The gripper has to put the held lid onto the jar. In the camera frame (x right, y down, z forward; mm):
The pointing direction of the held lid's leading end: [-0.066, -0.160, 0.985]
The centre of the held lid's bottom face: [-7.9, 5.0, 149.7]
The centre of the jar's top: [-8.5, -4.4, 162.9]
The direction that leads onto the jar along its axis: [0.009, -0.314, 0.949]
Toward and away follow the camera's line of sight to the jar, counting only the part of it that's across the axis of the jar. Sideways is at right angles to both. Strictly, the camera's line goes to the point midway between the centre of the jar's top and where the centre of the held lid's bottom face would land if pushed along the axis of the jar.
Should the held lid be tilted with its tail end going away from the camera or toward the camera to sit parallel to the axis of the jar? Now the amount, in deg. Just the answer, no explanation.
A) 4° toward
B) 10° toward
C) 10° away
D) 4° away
C

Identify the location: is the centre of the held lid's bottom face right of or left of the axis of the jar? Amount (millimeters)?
2 mm right

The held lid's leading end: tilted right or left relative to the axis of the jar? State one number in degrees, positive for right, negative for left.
-2

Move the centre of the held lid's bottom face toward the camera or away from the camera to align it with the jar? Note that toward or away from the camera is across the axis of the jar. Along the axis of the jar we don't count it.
Toward
